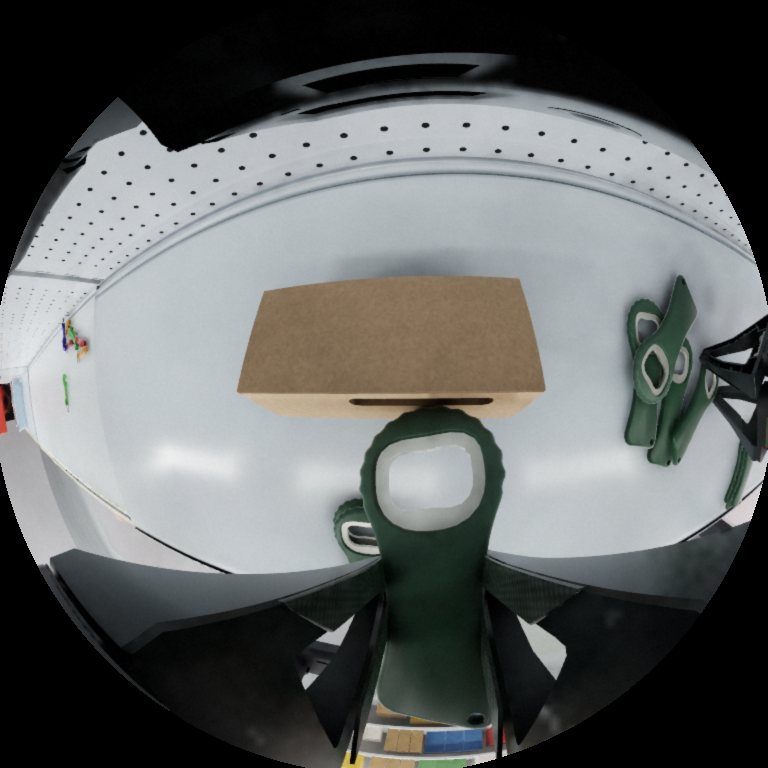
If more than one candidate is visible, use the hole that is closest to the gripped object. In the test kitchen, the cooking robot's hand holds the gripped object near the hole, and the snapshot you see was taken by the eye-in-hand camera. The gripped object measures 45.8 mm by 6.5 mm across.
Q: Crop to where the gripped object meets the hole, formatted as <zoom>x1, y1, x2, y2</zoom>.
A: <zoom>240, 320, 640, 720</zoom>
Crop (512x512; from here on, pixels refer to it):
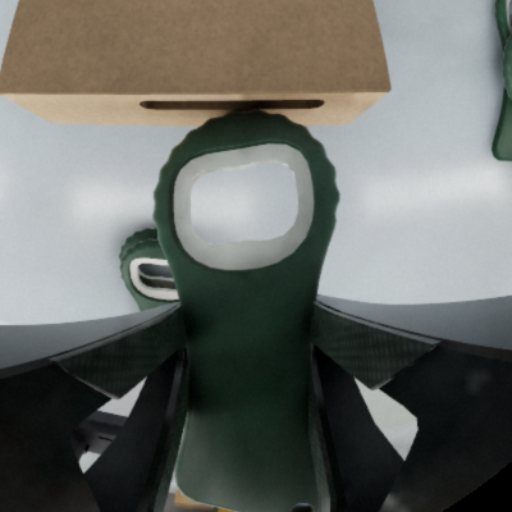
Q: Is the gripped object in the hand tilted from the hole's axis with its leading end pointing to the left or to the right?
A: left
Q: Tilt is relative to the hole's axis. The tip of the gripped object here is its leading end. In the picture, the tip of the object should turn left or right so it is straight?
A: right
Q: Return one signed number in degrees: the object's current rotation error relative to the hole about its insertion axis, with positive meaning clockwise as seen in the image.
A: -16
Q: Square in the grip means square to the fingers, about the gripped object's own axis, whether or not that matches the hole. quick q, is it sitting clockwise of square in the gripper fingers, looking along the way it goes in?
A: no
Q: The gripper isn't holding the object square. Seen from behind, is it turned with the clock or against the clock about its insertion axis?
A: It's turned against the clock.
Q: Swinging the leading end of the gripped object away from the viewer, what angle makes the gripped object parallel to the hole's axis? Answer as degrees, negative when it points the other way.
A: -12
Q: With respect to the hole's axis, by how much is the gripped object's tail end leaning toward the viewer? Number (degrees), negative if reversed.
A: +12
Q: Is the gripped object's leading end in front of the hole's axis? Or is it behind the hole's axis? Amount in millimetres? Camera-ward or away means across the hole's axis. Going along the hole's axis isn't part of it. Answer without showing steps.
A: behind, 4.6 mm
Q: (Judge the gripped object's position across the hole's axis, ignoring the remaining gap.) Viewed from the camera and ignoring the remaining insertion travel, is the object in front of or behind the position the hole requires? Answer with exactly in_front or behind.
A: behind
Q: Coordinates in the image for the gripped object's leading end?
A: (233, 112)
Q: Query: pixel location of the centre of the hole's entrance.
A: (232, 105)
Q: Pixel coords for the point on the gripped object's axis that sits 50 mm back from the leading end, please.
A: (251, 312)
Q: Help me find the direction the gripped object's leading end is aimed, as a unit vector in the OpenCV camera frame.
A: [-0.03, -0.84, 0.55]
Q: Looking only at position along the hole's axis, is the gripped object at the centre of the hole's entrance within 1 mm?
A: yes
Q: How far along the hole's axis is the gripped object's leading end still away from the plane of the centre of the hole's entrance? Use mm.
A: 0.6 mm
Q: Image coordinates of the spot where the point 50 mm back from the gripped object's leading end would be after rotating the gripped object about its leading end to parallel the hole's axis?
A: (229, 305)
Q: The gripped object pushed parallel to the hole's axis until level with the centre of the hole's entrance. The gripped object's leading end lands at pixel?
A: (233, 110)
